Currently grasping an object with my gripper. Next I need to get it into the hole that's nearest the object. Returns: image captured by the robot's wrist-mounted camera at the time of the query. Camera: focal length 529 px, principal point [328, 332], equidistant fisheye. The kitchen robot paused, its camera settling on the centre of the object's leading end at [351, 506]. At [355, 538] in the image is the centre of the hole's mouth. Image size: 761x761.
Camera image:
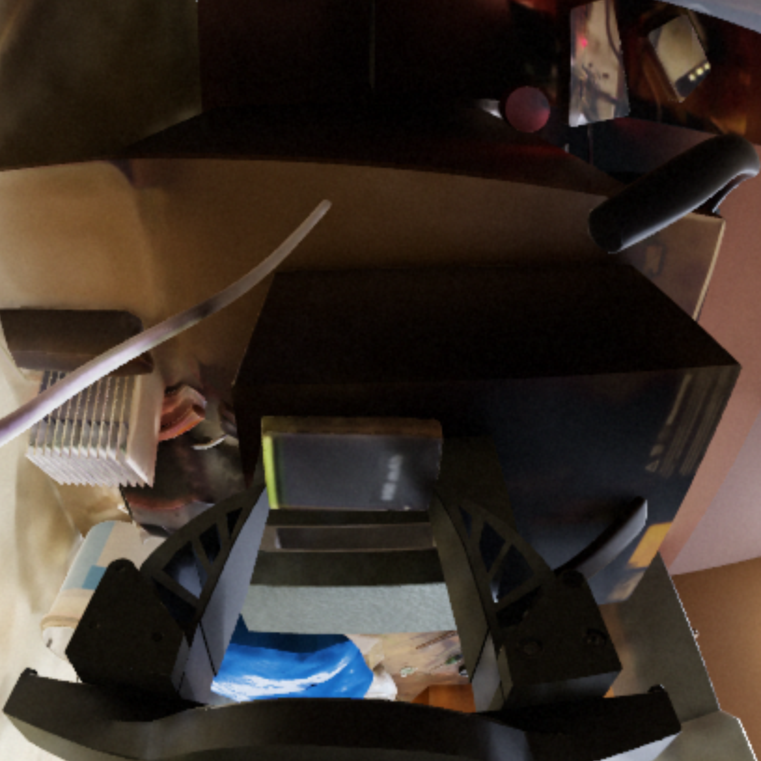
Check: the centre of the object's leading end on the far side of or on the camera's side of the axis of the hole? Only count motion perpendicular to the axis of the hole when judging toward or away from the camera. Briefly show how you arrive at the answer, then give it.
Leading end at [351, 506], hole at [355, 538]
Gap along the axis ≈ 20.7 mm
Pushed straight in, it lands at [354, 542]
Its miss has a component of 3.8 px towards the camera
Scale that way ≈ 2.06 px/mm
Offset = 3.8 / 2.06 = 1.8 mm
Final answer: camera's side
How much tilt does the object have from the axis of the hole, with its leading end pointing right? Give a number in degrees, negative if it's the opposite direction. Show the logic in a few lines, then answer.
Leading end at [351, 506]
30 mm back along its center line: [348, 444]
If it were straight, that would be at [345, 442]
The difference has a component of 2.0 px right
At about 3.23 px/mm, that's 2.0 / 3.23 = 0.6 mm
Its back end leans asin(0.6 / 30) = 1° that way, so its leading end points left
Final answer: -1
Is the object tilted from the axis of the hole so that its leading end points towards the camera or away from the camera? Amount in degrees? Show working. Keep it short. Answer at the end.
If it were straight, the object would be seen about 41° from end-on
It's seen about 40° from end-on
Its back end leans 41 - 40 = 1° towards the camera, so its leading end points away from the camera
Final answer: away, 1 deg
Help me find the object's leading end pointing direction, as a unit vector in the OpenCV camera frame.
[0.06, 0.86, 0.51]
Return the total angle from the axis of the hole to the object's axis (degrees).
2 deg
